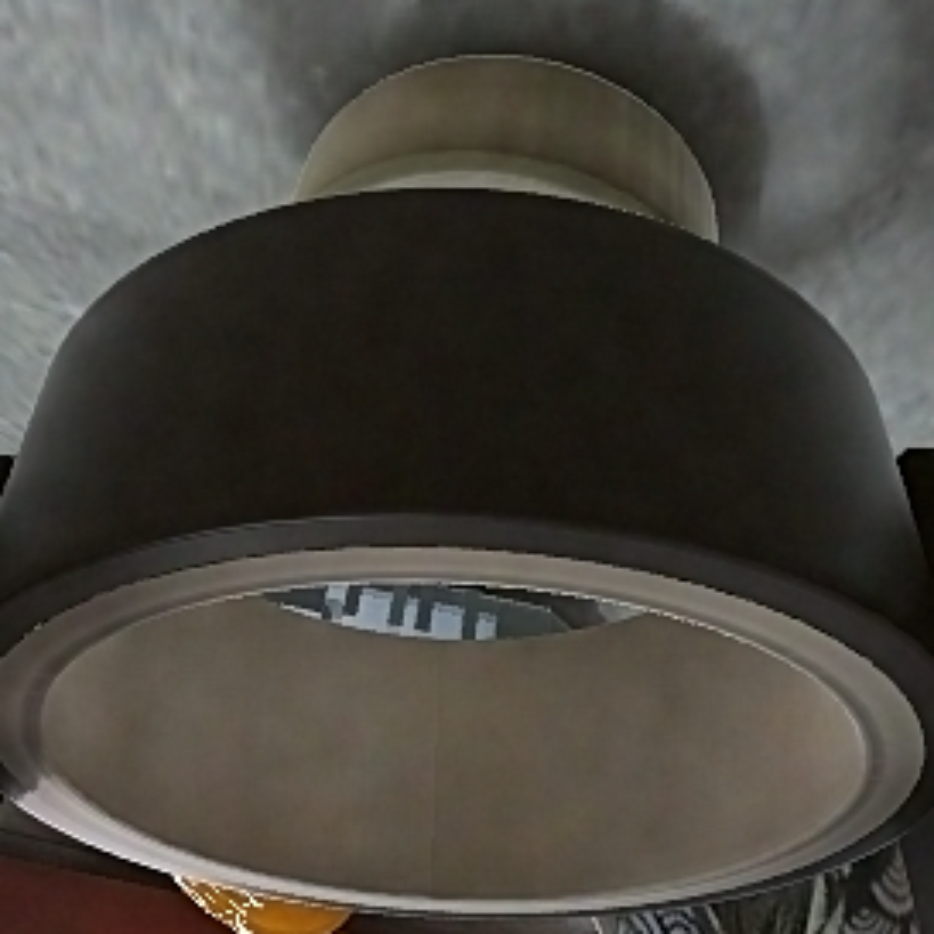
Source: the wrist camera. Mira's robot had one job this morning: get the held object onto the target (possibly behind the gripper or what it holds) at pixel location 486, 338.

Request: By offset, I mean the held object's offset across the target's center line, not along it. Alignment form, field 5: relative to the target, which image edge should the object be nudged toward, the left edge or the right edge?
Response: Right edge
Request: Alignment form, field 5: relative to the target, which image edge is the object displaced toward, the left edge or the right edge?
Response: Left edge
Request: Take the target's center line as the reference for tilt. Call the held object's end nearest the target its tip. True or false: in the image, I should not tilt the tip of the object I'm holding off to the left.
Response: True
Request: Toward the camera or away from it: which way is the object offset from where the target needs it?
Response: Toward
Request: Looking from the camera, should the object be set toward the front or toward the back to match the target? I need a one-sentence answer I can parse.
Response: It should be set toward the back.
